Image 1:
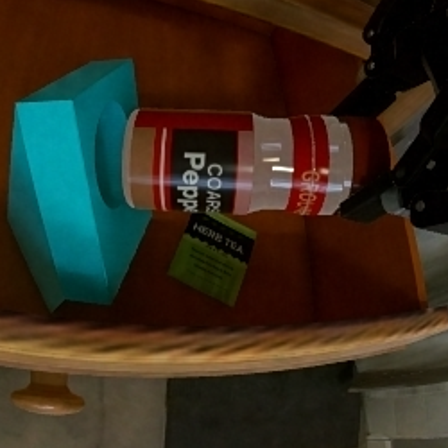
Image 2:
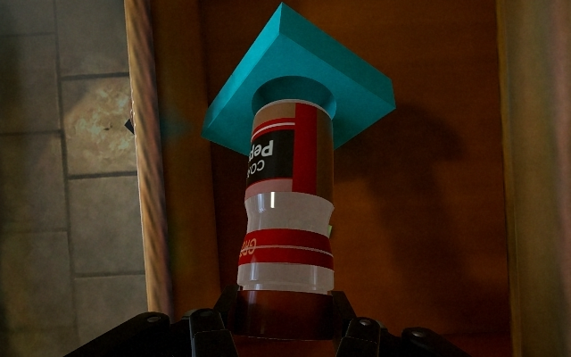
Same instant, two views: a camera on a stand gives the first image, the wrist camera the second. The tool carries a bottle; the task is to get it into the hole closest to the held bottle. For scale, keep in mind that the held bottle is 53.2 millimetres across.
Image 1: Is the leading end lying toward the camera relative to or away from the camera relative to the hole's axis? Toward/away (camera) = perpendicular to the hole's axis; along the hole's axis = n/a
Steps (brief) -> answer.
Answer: Image 1: leading end at (131, 158), hole at (115, 154)
Image 2: leading end at (293, 121), hole at (293, 109)
Let g be the gap along the axis, d the offset away from image 1's camera, and s the offset downward in image 1
s ≈ 1.7 mm
In image 1 it looks 8.7 mm out along the axis: 0.94 g + 0.34 d = 8.7
In image 2 it looks 0.1 mm across the axis (right is positive): 0.55 d - 0.84 s = 0.1
Solving: g = 8.3 mm, d = 2.8 mm
Answer: away

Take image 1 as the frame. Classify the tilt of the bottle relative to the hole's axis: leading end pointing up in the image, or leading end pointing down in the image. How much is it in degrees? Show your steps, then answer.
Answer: Leading end at (131, 158)
50 mm back along its center line: (226, 162)
If it were straight, that would be at (226, 157)
The difference has a component of 5.4 px down in the image
At about 1.95 px/mm, that's 5.4 / 1.95 = 2.8 mm
Its rear end leans asin(2.8 / 50) = 3° that way, so its leading end points up in the image
Answer: up, 3°

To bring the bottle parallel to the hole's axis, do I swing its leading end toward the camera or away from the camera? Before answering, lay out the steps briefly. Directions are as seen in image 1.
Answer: If it were straight, the bottle would be seen about 73° from end-on
It's seen about 78° from end-on
Its rear end leans 78 - 73 = 5° away from the camera, so its leading end points toward the camera
Answer: away
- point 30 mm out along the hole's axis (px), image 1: (170, 154)
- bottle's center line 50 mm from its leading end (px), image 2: (289, 190)
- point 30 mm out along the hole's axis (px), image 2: (291, 144)
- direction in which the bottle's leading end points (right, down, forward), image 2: [0.05, -0.91, 0.41]
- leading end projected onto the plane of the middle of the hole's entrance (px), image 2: (293, 112)
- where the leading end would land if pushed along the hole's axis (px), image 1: (116, 158)

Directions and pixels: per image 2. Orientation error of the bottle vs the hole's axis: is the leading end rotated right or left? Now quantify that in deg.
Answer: left, 1°

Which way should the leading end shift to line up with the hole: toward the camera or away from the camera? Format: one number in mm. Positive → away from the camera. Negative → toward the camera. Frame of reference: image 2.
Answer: -3.2

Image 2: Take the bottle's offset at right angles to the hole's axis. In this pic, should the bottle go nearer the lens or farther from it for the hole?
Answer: Nearer
